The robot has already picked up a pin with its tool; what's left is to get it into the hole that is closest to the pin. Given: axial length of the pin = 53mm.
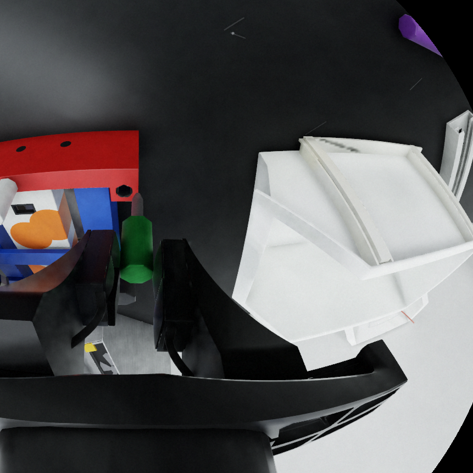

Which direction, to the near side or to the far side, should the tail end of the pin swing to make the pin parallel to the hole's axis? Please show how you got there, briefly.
If it were straight, the pin would be seen about 43° from end-on
It's seen about 38° from end-on
Its tail end leans 43 - 38 = 5° to the near side, so its leading end points to the far side
Answer: Far side
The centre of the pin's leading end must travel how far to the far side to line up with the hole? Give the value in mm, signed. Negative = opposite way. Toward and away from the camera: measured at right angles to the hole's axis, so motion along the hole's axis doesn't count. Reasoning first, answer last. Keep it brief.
Leading end at [137, 194], hole at [124, 191]
Gap along the axis ≈ 2.6 mm
Pushed straight in, it lands at [137, 191]
Its miss has a component of 0.8 px to the near side
Scale that way ≈ 1.31 px/mm
Offset = 0.8 / 1.31 = 0.6 mm
Answer: 0.6
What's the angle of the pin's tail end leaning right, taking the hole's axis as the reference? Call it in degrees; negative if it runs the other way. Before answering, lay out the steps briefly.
Leading end at [137, 194]
50 mm back along its center line: [136, 269]
If it were straight, that would be at [137, 274]
The difference has a component of 1.1 px left
At about 2.34 px/mm, that's 1.1 / 2.34 = 0.5 mm
Its tail end leans asin(0.5 / 50) = 1° that way, so its leading end points right
Answer: -1
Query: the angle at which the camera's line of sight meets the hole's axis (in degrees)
42
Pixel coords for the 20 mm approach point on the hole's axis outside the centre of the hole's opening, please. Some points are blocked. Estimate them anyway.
[122, 218]
